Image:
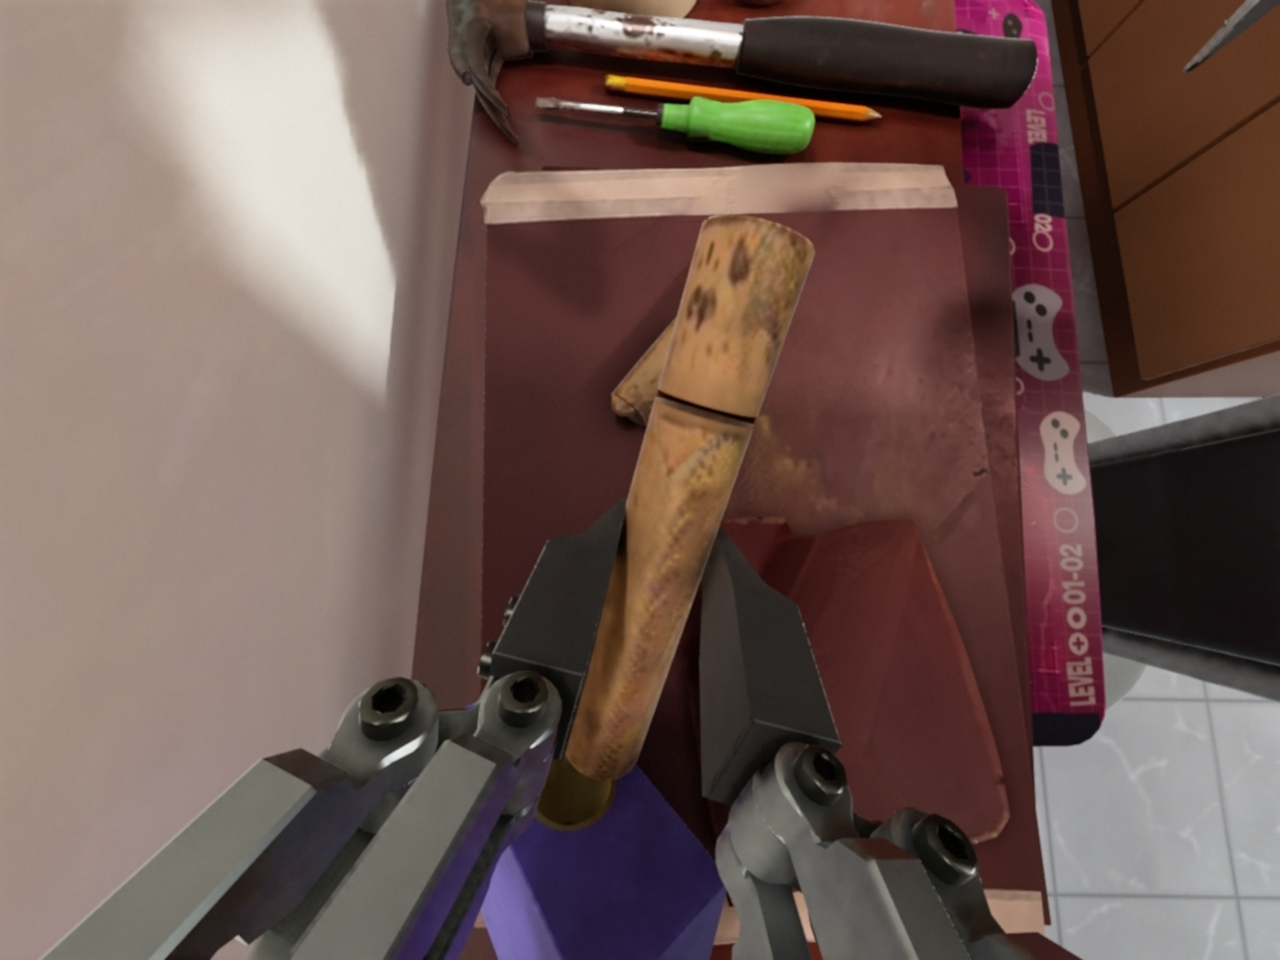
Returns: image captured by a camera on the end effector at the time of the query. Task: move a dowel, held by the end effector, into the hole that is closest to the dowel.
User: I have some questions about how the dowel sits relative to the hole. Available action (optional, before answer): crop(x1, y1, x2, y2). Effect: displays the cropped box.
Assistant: crop(450, 540, 870, 960)
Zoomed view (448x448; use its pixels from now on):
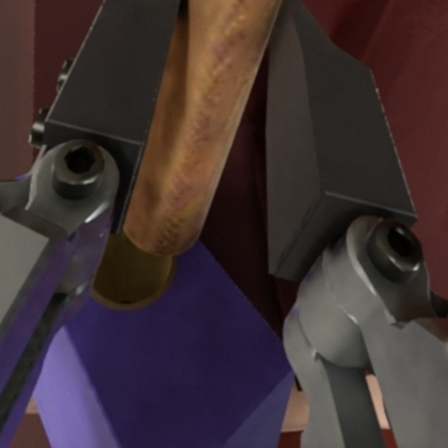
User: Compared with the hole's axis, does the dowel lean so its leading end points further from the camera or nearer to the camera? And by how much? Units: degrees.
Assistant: Further, 1°
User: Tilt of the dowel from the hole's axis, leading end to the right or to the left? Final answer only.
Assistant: Left
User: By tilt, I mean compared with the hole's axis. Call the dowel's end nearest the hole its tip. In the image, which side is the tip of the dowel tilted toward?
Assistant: Left
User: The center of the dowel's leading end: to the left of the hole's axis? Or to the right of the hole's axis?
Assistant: Right
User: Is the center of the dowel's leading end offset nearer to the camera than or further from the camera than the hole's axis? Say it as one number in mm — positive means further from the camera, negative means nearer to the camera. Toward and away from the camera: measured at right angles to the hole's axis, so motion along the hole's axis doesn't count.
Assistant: -1
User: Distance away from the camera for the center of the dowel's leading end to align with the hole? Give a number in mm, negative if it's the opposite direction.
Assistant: +1
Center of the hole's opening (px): (129, 258)
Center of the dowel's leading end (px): (161, 217)
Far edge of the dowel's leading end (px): (163, 182)
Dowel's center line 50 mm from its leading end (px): (206, 69)
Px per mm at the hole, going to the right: 3.4
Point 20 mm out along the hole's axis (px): (133, 205)
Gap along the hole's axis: 18 mm
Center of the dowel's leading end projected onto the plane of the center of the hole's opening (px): (155, 264)
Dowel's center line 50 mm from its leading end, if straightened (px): (178, 62)
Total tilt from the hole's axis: 8°
